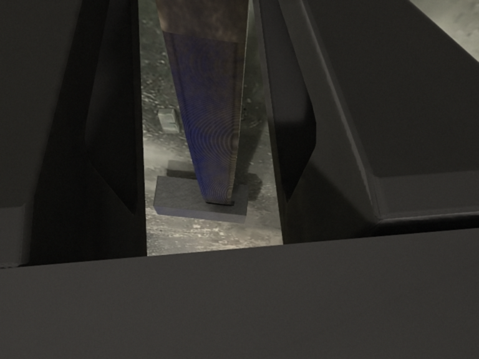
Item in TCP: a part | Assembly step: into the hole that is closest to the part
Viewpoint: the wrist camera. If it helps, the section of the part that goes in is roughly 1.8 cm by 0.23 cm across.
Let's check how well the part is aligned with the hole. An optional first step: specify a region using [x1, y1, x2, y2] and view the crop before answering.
[160, 130, 260, 230]
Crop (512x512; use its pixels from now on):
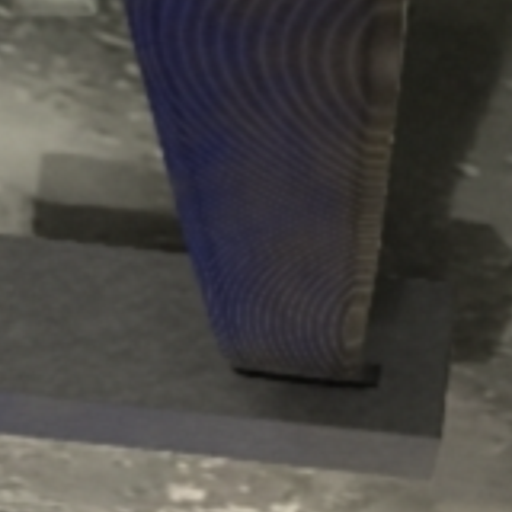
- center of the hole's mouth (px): (305, 370)
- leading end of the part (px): (289, 362)
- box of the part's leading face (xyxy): [221, 345, 359, 378]
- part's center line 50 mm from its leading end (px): (281, 261)
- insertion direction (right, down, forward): [-0.04, 0.27, 0.96]
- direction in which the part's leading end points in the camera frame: [-0.02, 0.26, 0.97]
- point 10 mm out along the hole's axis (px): (305, 352)
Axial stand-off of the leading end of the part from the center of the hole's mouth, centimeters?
Can't tell exactly when looking along the axis: probably 0.00 to 2.40 cm. A look from the side would help.
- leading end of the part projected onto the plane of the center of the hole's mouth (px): (290, 370)
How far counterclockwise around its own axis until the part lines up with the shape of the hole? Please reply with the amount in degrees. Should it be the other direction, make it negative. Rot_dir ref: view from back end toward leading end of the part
3
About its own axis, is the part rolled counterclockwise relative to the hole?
no
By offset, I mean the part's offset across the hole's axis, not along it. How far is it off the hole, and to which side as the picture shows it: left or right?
1.9 mm to the left
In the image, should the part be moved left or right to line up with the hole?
Right
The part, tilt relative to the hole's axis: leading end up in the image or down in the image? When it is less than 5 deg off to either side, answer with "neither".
neither
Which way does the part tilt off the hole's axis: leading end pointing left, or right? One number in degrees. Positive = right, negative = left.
1
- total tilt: 1 deg
